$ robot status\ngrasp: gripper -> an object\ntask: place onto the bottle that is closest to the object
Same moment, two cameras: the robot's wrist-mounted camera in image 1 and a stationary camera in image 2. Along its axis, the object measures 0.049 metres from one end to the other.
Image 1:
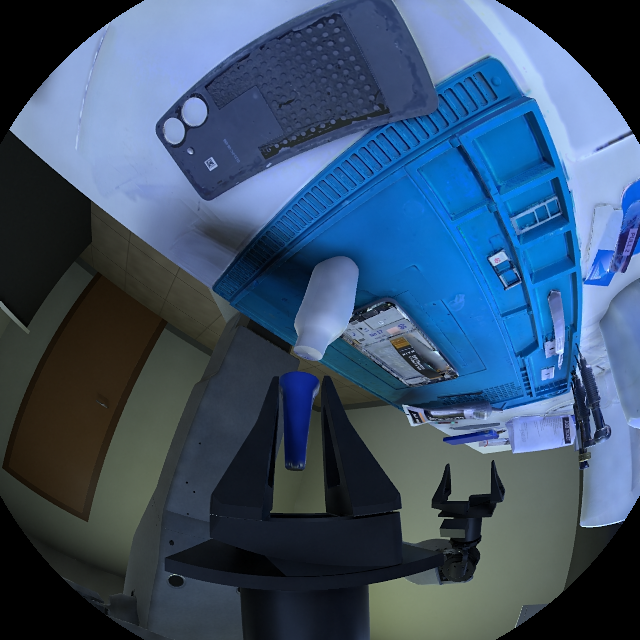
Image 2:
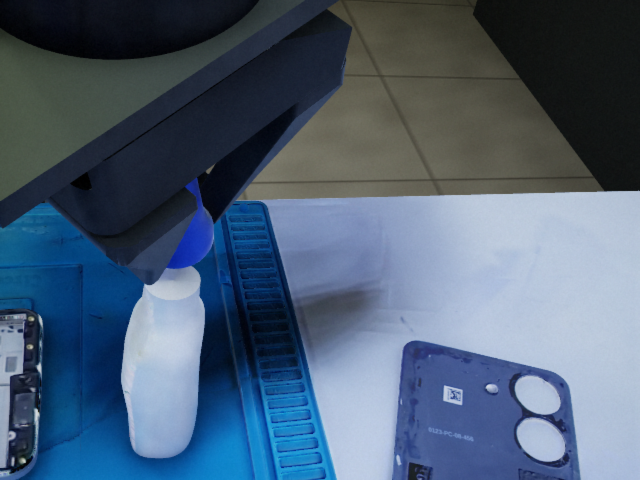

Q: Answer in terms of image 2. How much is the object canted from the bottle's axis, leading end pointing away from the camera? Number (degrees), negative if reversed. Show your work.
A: If it were straight, the object would be seen about 47° from end-on
It's seen about 33° from end-on
Its tail end leans 47 - 33 = 14° toward the camera, so its leading end points away from the camera
Final answer: 14
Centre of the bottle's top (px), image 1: [308, 353]
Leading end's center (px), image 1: [299, 381]
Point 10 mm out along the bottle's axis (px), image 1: [303, 368]
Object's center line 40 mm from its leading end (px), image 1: [294, 451]
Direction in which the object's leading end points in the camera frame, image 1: [0.02, -0.72, 0.70]
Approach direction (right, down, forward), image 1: [0.22, -0.79, 0.57]
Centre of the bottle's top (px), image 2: [173, 280]
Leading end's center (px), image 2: [176, 238]
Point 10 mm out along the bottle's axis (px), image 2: [173, 258]
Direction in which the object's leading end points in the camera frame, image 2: [-0.16, 0.54, 0.83]
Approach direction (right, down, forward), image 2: [-0.16, 0.73, 0.67]
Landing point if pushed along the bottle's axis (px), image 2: [174, 280]
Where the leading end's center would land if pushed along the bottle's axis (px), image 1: [307, 353]

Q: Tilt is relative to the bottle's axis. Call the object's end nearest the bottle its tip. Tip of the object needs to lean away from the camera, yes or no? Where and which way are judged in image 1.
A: No
